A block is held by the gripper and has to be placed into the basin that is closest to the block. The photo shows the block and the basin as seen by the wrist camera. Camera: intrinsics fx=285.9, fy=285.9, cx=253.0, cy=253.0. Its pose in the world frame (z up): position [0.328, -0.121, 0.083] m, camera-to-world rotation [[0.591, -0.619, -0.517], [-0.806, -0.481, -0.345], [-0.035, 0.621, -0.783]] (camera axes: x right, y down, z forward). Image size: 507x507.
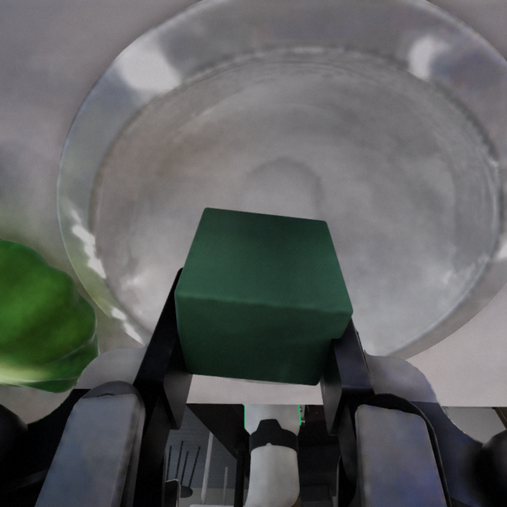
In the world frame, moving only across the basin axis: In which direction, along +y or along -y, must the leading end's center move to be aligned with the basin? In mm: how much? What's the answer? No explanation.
-y, 18 mm

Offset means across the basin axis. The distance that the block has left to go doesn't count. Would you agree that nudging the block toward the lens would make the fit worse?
Yes

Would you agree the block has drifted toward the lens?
Yes

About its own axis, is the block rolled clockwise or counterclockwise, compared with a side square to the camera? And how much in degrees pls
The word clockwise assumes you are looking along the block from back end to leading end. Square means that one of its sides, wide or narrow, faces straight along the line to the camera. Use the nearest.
Clockwise, 5°

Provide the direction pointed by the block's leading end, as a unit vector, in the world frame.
[0.00, -0.01, -1.00]

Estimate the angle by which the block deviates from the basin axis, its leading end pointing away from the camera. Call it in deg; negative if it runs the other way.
0

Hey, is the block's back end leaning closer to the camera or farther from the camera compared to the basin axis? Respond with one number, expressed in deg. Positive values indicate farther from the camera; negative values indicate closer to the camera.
0

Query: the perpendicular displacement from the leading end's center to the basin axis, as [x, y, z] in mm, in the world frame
[-7.2, -17.9, 0.0]

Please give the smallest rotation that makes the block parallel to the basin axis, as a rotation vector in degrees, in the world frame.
[0, 0, 0]

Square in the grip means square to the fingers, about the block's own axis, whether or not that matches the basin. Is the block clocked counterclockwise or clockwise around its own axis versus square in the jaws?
Clockwise

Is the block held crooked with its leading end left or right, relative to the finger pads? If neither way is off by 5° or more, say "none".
none

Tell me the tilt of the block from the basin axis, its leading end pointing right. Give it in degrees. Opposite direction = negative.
0
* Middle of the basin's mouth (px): [286, 277]
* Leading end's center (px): [260, 253]
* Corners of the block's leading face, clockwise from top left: [204, 205], [327, 219], [304, 291], [204, 281]
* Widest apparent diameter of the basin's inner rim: 410 px
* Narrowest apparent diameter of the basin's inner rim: 322 px
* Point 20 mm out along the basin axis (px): [289, 319]
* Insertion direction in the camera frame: [0.03, -0.62, 0.78]
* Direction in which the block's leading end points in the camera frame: [0.04, -0.62, 0.79]
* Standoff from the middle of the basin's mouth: 6 mm
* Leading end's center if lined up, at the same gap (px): [287, 288]
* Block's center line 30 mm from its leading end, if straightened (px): [257, 327]
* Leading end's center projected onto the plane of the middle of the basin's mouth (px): [260, 242]
